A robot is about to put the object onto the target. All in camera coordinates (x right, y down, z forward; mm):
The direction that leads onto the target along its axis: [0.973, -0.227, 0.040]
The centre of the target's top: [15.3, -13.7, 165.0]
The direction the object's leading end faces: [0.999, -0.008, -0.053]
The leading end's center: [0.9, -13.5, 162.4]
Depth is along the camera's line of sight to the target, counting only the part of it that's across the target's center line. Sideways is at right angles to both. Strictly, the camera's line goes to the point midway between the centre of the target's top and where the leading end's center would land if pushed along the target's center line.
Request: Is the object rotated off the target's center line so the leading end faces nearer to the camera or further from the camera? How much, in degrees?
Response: 6.2° nearer
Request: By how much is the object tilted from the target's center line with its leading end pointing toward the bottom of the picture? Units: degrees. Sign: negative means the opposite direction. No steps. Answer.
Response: 12.2
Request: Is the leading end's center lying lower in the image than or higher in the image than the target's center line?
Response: higher
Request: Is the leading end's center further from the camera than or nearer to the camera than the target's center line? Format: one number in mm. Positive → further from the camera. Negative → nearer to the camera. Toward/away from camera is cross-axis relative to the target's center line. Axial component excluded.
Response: -1.8
